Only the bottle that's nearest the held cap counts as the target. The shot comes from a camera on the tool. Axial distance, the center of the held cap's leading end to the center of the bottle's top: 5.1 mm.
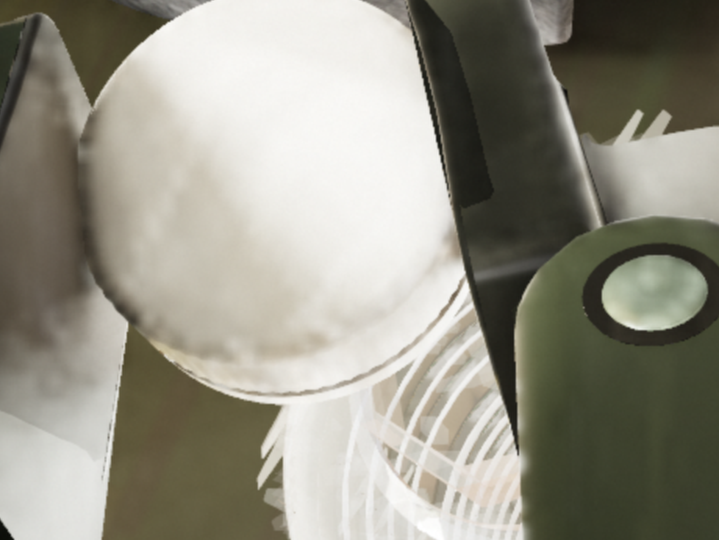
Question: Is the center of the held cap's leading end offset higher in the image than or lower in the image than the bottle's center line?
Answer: Higher

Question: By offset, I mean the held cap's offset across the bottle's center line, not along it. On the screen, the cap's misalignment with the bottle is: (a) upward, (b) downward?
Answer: (a) upward

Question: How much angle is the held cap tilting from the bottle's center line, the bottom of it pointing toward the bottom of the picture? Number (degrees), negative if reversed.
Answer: -3

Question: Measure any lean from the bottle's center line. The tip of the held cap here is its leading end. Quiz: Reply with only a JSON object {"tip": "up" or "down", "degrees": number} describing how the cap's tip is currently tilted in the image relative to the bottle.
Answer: {"tip": "up", "degrees": 3}

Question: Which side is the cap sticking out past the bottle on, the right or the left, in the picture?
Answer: left

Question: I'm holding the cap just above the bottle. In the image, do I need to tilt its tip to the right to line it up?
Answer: Yes
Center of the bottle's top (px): x=485, y=329
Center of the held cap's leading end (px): x=301, y=217
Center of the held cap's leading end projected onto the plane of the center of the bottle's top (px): x=323, y=241
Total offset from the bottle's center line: 15.4 mm
